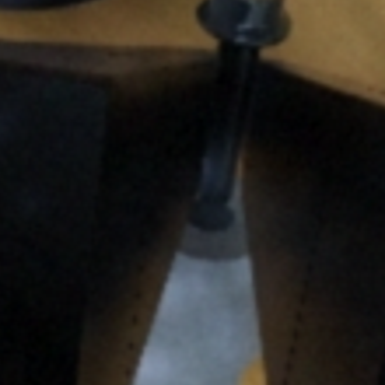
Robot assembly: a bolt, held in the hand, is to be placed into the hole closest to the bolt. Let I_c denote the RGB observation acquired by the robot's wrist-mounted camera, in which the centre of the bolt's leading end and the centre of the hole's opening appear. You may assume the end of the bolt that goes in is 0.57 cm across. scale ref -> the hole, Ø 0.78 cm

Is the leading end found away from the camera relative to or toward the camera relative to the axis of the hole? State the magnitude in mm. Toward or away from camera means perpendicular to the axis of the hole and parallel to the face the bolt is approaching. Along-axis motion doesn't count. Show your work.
Leading end at (214, 193), hole at (208, 214)
Gap along the axis ≈ 2.7 mm
Pushed straight in, it lands at (211, 207)
Its miss has a component of 7.8 px away from the camera
Scale that way ≈ 4.21 px/mm
Offset = 7.8 / 4.21 = 1.9 mm
Answer: away, 1.9 mm

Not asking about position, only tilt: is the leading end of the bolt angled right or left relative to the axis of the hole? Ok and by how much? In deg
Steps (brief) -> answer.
Leading end at (214, 193)
30 mm back along its center line: (243, 23)
If it were straight, that would be at (246, 18)
The difference has a component of 1.7 px left
At about 7.32 px/mm, that's 1.7 / 7.32 = 0.2 mm
Its tail end leans asin(0.2 / 30) = 0° that way
Answer: 0°
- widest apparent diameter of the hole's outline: 51 px
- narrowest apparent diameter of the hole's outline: 33 px
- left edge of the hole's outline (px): (182, 209)
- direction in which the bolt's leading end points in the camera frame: [-0.15, 0.87, 0.47]
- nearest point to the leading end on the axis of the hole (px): (211, 200)
